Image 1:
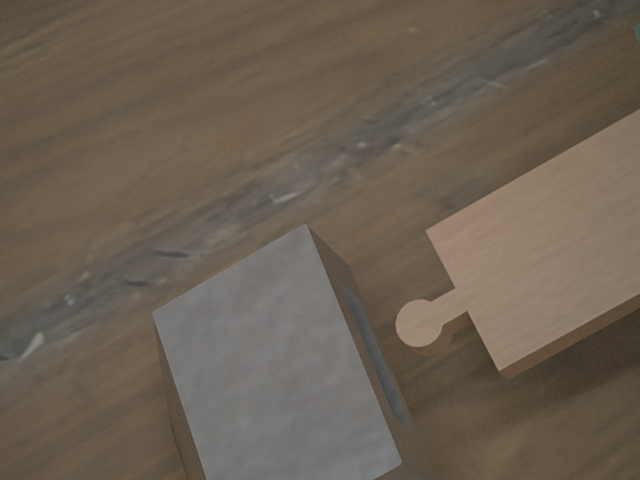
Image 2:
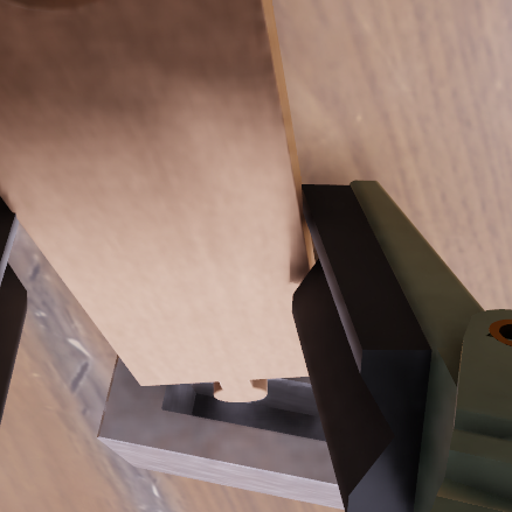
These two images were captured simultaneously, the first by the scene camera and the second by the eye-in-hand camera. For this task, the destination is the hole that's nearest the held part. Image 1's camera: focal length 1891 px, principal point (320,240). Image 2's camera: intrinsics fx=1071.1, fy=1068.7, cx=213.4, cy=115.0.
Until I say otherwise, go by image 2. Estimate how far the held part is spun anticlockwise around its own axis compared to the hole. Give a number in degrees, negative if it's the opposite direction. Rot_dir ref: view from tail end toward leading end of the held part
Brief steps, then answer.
Across its leading end, its midline runs from (225,379) to (260,377)
Matched to the hole, that would run from (225,375) to (260,381)
So it's rolled about 13° anticlockwise
Answer: 13

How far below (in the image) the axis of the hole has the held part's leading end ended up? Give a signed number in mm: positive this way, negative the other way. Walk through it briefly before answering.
Leading end at (242,378), hole at (252,399)
Gap along the axis ≈ 7.0 mm
Pushed straight in, it lands at (246,385)
Its miss has a component of 15.0 px toward the top of the picture
Scale that way ≈ 4.49 px/mm
Offset = 15.0 / 4.49 = 3.3 mm
Answer: -3.3

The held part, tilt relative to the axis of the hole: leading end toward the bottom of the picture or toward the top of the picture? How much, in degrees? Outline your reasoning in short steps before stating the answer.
Leading end at (242,378)
50 mm back along its center line: (209,300)
If it were straight, that would be at (214,315)
The difference has a component of 15.4 px toward the top of the picture
At about 5.45 px/mm, that's 15.4 / 5.45 = 2.8 mm
Its tail end leans asin(2.8 / 50) = 3° that way, so its leading end points toward the bottom of the picture
Answer: down, 3°

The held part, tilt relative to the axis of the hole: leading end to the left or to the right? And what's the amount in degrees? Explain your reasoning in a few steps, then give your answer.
Leading end at (242,378)
50 mm back along its center line: (209,300)
If it were straight, that would be at (214,315)
The difference has a component of 4.5 px to the left
At about 5.55 px/mm, that's 4.5 / 5.55 = 0.8 mm
Its tail end leans asin(0.8 / 50) = 1° that way, so its leading end points to the right
Answer: right, 1°
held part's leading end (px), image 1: (403,339)
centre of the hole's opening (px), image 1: (375,355)
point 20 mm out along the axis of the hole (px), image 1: (449,314)
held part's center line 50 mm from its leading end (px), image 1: (590,235)
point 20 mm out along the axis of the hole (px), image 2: (243,380)
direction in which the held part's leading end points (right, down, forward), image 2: [0.14, 0.49, 0.86]
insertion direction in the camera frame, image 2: [0.13, 0.44, 0.89]
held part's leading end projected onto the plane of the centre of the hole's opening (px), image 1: (378,353)

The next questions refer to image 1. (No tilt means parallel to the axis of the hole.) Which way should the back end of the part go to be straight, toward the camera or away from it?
Toward the camera, by 3°.

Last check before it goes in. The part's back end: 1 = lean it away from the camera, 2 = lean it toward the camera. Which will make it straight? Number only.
2
